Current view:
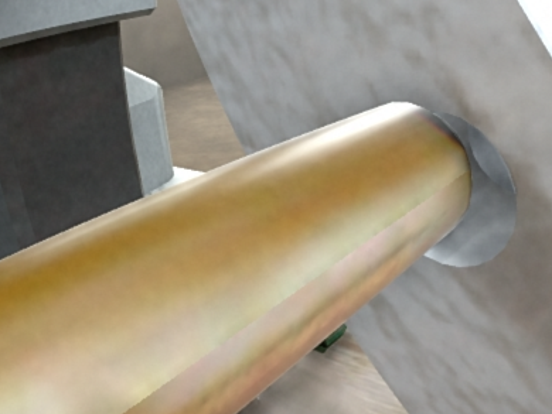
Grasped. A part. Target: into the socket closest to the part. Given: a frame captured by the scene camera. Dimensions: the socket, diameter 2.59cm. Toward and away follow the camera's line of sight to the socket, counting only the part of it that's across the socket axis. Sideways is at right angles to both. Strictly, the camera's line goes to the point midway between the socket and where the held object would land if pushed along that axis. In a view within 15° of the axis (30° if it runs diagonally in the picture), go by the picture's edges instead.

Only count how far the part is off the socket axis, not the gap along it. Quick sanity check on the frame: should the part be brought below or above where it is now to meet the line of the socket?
Below
